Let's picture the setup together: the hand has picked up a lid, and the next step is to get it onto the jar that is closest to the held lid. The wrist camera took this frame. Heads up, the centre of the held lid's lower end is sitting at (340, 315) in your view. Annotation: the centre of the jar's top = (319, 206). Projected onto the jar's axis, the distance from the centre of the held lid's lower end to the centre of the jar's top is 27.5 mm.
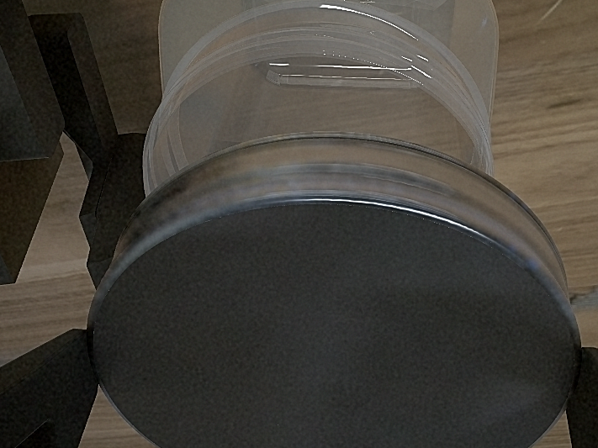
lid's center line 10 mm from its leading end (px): (336, 359)
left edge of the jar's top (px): (141, 188)
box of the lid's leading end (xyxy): [113, 129, 565, 437]
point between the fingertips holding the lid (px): (334, 364)
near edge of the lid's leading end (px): (364, 131)
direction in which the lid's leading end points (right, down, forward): [0.02, -0.57, 0.82]
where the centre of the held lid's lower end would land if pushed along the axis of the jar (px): (348, 218)

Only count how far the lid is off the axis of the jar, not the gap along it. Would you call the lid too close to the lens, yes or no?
No

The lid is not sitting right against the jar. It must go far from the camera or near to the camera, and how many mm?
Near to the camera, by 3.0 mm.

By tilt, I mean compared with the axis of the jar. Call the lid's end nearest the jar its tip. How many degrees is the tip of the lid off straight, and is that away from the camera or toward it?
2°, away from the camera

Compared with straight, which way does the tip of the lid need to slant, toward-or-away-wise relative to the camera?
Toward the camera
